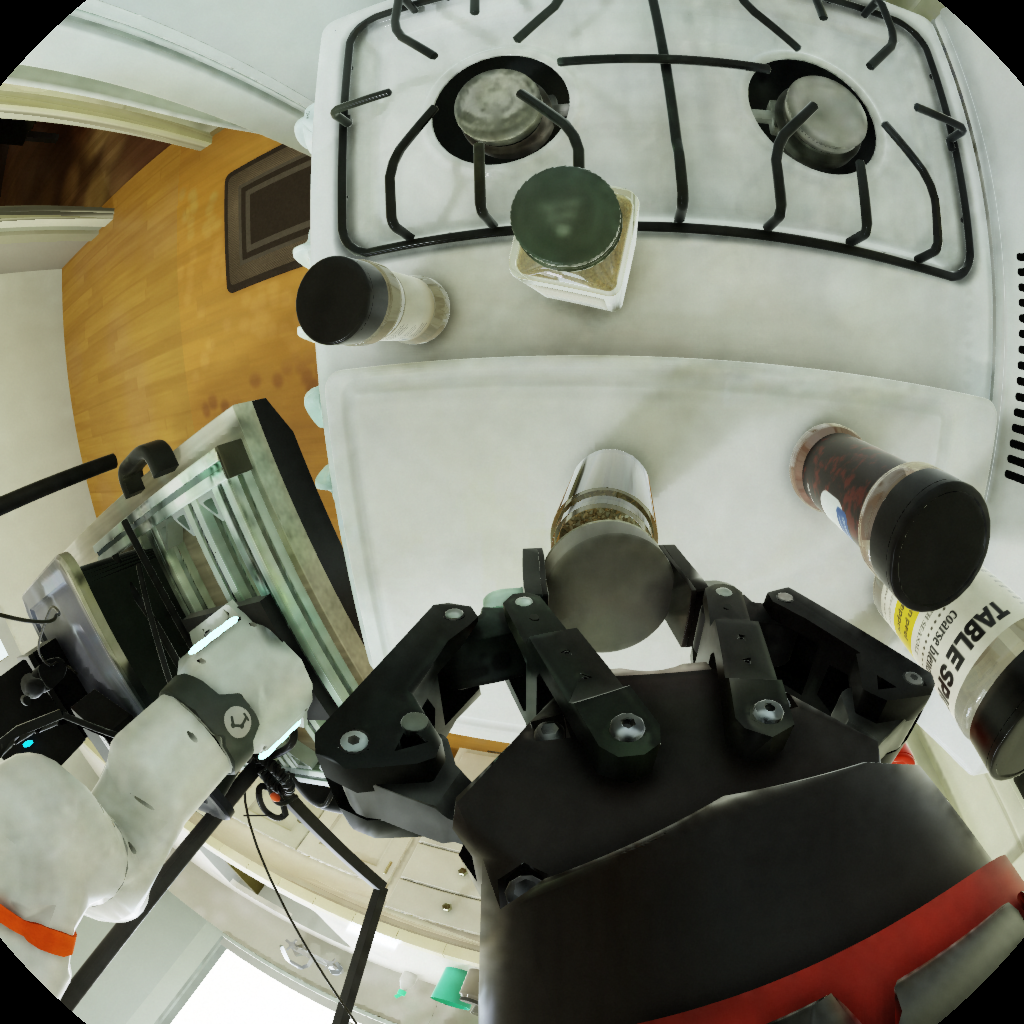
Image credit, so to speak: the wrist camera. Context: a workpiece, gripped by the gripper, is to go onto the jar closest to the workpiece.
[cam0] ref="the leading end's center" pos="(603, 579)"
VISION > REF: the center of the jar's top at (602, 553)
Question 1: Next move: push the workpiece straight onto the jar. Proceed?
Not yet. Tilt the workpiece's tail end 14° left and 3° away from the camera, pivoting on its leading end. Shift the workpiece 1.8 mm left and 4.1 mm toward the camera. Then guide it straight on.
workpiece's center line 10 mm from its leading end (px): (609, 593)
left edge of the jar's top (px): (550, 546)
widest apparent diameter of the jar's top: 103 px
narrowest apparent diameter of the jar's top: 94 px
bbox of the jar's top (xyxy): [551, 504, 653, 598]
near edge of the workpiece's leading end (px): (610, 518)
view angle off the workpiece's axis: 29°
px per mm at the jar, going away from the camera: 2.4
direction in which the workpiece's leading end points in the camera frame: [0.00, -0.31, 0.95]
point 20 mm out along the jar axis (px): (598, 578)
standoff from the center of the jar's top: 13.0 mm
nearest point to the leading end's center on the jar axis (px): (600, 568)
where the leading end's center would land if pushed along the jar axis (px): (605, 563)
